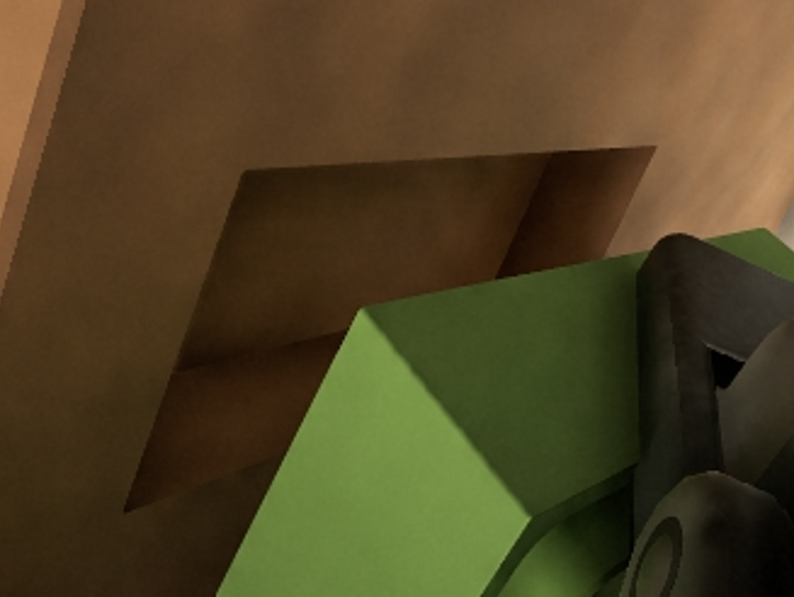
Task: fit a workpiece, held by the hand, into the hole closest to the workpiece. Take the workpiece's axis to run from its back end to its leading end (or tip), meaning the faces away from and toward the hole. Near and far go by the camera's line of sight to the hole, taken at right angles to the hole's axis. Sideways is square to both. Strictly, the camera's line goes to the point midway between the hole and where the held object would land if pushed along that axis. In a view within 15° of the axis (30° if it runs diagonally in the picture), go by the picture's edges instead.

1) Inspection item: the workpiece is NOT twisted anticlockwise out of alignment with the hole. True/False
False
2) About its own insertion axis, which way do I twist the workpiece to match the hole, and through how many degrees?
Clockwise, through 2.0 degrees.
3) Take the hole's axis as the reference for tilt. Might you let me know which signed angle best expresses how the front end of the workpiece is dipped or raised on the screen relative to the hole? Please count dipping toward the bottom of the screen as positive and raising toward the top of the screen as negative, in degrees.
-7.5°
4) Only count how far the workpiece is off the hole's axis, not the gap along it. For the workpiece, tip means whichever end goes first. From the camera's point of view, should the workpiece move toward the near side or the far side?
Toward the near side.
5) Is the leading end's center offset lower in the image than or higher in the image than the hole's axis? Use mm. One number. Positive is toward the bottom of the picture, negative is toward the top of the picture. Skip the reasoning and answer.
0.6
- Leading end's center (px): (546, 373)
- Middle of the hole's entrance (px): (451, 287)
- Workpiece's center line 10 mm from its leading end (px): (611, 445)
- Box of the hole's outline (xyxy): [121, 145, 657, 514]
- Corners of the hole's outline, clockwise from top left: (243, 169), (657, 145), (559, 349), (121, 514)
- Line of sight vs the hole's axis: 61.6 degrees
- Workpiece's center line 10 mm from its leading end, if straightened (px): (620, 434)
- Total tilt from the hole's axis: 7.5 degrees
